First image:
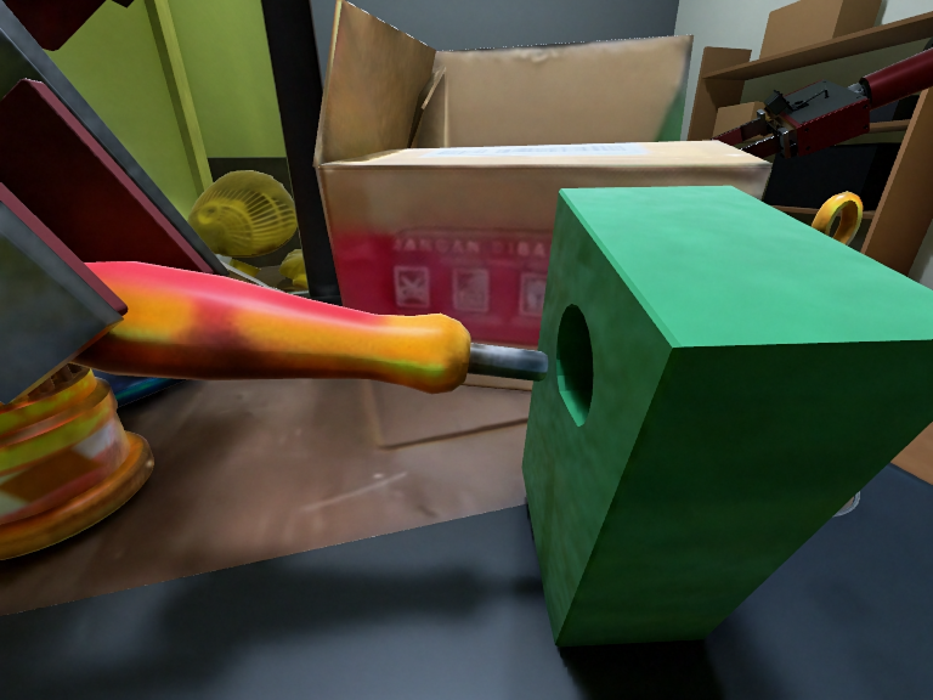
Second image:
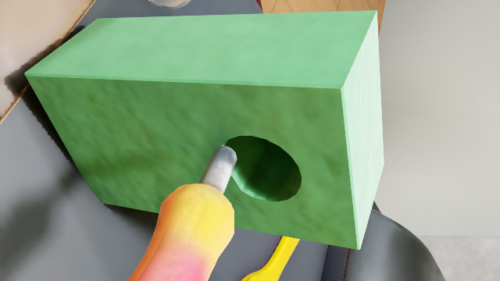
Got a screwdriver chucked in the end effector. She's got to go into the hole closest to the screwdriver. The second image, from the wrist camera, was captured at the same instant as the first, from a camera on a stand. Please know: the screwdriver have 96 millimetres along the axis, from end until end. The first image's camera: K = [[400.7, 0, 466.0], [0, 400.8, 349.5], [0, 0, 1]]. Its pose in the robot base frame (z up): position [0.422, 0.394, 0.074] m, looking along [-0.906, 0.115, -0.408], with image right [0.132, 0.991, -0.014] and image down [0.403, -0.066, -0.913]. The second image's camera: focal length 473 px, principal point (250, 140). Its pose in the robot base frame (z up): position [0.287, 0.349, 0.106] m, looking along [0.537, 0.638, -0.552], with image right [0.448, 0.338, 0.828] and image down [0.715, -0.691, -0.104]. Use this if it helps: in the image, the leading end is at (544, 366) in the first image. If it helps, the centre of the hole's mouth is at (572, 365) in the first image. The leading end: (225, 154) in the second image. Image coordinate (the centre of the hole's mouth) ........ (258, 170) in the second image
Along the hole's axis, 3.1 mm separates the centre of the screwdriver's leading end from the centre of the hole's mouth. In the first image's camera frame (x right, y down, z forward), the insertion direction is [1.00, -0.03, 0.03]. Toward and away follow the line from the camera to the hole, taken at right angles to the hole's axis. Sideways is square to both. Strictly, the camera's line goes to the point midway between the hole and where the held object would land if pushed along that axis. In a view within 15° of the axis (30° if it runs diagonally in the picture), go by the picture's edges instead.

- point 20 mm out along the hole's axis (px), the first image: (463, 369)
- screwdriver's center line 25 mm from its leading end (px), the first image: (424, 352)
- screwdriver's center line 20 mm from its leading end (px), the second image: (200, 212)
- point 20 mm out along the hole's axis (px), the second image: (226, 229)
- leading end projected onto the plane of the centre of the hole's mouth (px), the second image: (231, 146)
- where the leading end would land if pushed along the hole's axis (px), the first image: (558, 366)
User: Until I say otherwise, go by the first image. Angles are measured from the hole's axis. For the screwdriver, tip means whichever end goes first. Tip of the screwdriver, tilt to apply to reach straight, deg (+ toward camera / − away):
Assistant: 4.5°
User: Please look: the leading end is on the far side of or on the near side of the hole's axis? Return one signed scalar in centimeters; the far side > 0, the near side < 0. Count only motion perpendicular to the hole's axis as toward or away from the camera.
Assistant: 0.94
